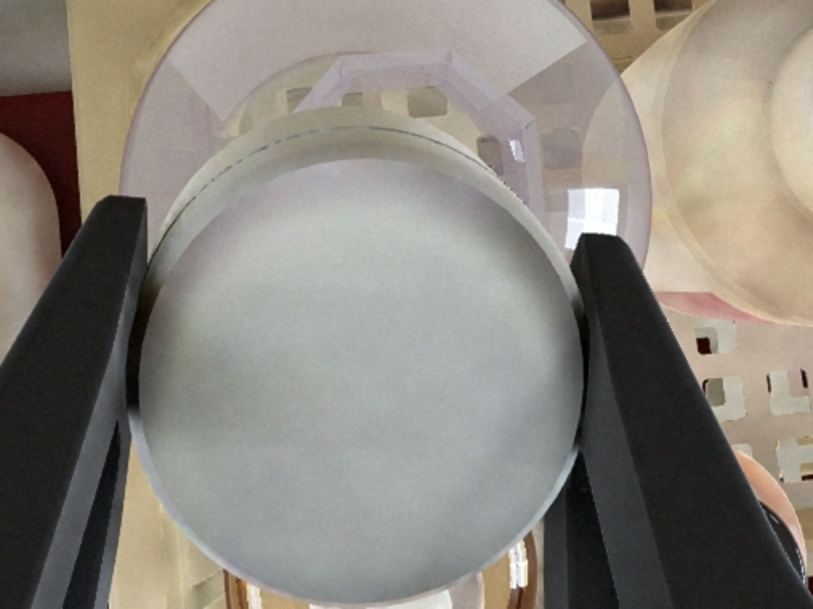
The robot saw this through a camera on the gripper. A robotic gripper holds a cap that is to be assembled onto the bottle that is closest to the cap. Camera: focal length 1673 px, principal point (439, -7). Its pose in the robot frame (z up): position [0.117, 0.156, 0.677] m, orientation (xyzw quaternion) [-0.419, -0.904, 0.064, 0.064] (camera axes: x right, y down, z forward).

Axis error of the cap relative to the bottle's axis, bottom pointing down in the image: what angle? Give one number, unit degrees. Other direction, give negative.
-10
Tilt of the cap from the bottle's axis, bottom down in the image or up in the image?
up
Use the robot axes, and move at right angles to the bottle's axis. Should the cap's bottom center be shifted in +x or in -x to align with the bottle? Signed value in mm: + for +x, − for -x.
-11.9
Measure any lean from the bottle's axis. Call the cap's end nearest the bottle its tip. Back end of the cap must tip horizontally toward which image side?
Left
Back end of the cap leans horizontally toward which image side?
Right
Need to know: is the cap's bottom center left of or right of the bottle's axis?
left
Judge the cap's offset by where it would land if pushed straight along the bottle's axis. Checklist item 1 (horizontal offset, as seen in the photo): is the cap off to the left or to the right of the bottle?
Left
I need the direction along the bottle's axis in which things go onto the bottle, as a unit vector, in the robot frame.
[0.00, 0.00, -1.00]
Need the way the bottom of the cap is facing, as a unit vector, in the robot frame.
[-0.11, -0.13, -0.99]
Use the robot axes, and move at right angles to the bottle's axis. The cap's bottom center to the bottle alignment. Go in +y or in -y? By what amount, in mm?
-y, 2.3 mm
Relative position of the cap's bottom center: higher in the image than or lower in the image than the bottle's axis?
lower
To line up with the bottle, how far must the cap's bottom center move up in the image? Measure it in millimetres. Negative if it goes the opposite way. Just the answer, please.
+10.6
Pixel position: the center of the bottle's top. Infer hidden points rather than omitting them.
(408, 185)
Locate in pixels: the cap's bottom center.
(345, 304)
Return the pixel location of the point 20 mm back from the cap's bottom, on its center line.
(356, 358)
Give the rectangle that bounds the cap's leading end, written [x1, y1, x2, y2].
[144, 105, 541, 503]
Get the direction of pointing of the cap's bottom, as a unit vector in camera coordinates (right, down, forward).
[-0.10, 0.00, 1.00]
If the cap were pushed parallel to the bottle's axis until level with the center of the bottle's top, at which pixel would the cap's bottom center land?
(343, 301)
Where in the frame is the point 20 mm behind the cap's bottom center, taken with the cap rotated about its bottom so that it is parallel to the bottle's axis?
(347, 308)
